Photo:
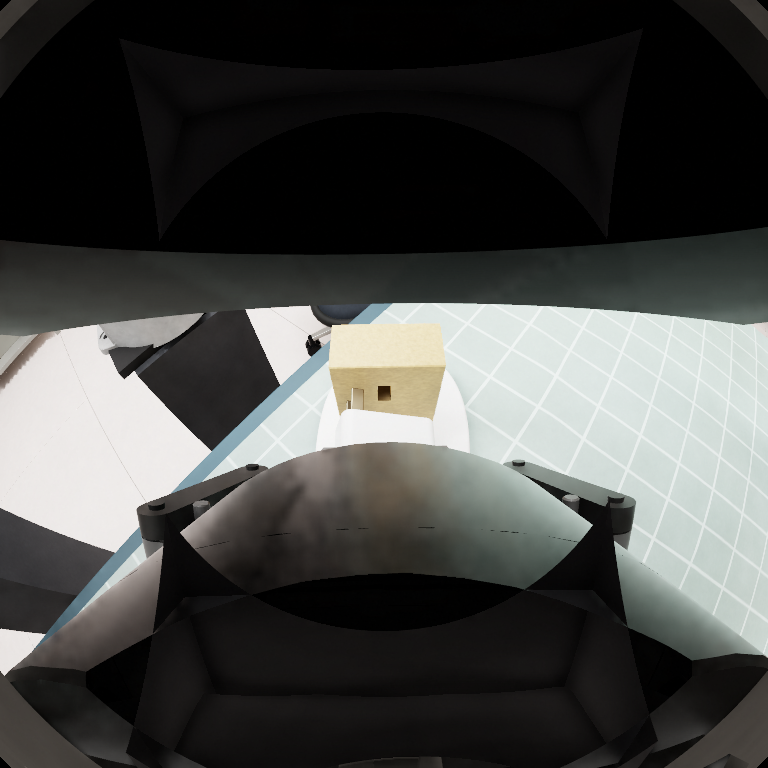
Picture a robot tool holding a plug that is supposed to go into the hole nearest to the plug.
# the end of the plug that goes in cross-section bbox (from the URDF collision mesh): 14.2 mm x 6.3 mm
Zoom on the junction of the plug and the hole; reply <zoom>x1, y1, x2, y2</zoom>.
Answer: <zoom>280, 330, 420, 470</zoom>
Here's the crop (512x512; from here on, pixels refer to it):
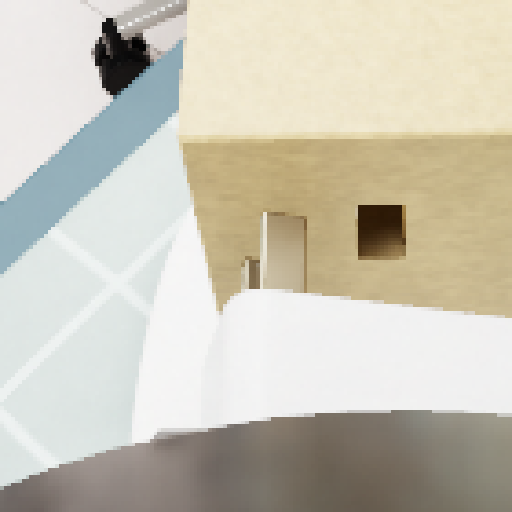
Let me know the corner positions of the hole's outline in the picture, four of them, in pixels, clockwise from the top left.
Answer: (356, 205), (406, 204), (405, 258), (358, 258)
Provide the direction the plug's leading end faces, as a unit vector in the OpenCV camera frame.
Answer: [-0.02, -0.83, 0.55]
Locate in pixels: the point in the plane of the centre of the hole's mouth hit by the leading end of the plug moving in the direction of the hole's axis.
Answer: (275, 216)
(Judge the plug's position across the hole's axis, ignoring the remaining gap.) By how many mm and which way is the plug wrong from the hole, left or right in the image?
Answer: 15.3 mm left
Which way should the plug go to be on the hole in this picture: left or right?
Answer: right
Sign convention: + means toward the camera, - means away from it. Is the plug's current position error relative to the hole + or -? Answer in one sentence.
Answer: The error is +.
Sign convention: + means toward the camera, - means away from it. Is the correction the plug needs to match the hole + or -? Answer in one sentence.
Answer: The correction is -.
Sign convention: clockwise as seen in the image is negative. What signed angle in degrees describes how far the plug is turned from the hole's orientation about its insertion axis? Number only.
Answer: -16
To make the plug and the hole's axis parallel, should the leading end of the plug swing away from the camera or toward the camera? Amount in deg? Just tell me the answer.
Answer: 0°
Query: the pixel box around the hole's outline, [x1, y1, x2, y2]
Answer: [356, 204, 406, 258]
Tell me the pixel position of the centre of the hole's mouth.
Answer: (381, 232)
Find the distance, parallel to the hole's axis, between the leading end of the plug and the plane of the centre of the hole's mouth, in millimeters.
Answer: 3.7 mm
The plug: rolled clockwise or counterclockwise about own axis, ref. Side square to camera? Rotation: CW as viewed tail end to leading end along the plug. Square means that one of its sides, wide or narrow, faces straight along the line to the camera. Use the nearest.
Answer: clockwise
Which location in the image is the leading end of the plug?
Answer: (274, 238)
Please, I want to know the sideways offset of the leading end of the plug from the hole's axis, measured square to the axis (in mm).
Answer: 15.9 mm
